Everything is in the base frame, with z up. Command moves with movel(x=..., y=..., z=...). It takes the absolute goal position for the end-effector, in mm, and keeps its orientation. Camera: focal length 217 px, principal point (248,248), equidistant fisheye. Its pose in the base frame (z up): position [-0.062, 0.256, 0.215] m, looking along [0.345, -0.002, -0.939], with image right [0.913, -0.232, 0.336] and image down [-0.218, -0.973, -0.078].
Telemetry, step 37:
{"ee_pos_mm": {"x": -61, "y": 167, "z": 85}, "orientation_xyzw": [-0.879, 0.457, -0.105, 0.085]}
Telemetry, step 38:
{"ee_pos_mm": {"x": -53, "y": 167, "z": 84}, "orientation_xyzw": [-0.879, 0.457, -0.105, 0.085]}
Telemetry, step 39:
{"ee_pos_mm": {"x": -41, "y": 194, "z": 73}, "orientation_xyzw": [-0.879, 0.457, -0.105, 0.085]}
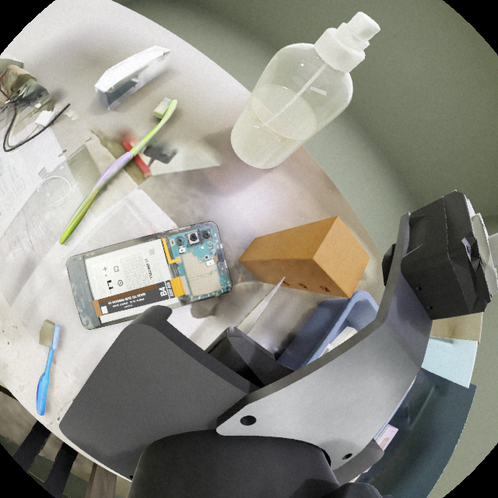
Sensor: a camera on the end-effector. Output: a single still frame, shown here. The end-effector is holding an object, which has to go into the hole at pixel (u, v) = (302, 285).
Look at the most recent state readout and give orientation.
[-0.879, 0.457, -0.105, 0.085]
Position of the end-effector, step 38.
{"x": -53, "y": 167, "z": 84}
